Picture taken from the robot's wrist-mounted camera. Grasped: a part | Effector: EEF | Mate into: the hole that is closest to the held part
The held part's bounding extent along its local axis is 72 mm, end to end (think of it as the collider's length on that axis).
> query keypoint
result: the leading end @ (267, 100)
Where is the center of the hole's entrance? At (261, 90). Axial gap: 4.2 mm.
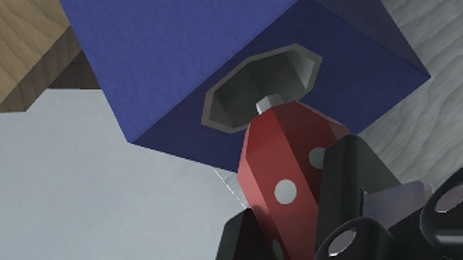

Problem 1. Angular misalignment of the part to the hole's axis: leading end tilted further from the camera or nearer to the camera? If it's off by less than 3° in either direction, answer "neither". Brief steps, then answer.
Leading end at (267, 100)
20 mm back along its center line: (308, 187)
If it were straight, that would be at (313, 181)
The difference has a component of 3.7 px further from the camera
At about 1.99 px/mm, that's 3.7 / 1.99 = 1.9 mm
Its tail end leans asin(1.9 / 20) = 5° that way, so its leading end points nearer to the camera
Answer: Nearer

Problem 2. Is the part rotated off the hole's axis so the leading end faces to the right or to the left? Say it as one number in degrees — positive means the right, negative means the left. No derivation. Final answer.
4

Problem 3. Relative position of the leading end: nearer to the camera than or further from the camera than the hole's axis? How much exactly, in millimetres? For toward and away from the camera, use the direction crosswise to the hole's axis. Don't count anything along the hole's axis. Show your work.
Leading end at (267, 100), hole at (261, 90)
Gap along the axis ≈ 4.2 mm
Pushed straight in, it lands at (258, 84)
Its miss has a component of 6.9 px nearer to the camera
Scale that way ≈ 2.41 px/mm
Offset = 6.9 / 2.41 = 2.9 mm
Answer: Nearer, 2.9 mm
